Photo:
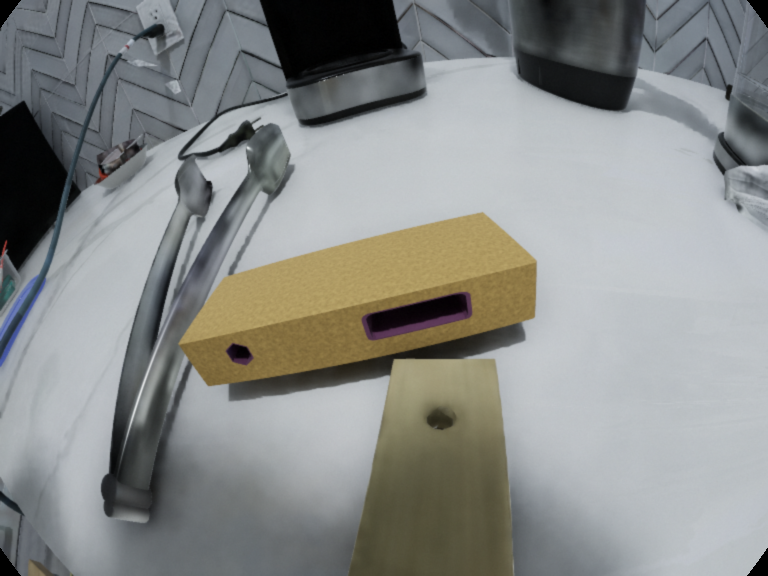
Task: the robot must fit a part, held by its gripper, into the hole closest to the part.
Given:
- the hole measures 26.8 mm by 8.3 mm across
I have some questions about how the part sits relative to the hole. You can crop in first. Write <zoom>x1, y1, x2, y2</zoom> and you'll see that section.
<zoom>280, 136, 720, 576</zoom>
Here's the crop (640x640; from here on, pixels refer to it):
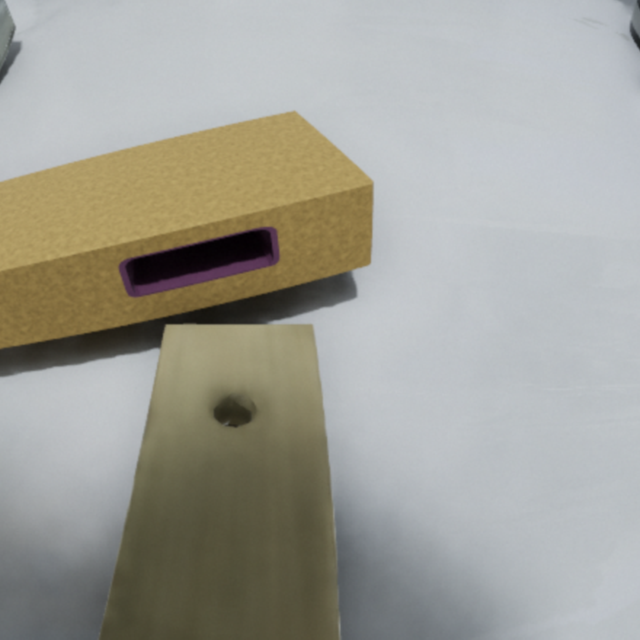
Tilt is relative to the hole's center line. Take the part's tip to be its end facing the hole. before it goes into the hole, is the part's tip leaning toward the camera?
no
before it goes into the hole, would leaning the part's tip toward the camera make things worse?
no
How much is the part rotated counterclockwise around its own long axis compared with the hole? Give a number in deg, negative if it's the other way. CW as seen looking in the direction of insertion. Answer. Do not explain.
-9
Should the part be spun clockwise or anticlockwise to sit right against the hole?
anticlockwise
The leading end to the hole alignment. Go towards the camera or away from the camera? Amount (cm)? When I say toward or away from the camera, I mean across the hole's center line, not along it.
0.79 cm towards
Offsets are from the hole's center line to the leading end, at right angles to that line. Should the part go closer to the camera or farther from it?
Closer
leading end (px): (239, 335)
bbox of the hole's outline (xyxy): [123, 226, 274, 296]
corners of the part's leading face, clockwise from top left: (165, 318), (314, 320), (309, 350), (167, 347)
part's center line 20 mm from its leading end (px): (238, 422)
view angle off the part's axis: 37 degrees
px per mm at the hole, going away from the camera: 4.5
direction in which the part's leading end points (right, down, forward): [0.16, -0.39, 0.91]
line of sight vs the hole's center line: 36 degrees
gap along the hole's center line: 1.25 cm
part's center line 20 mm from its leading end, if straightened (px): (268, 431)
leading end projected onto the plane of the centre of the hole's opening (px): (225, 290)
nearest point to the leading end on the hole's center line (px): (212, 307)
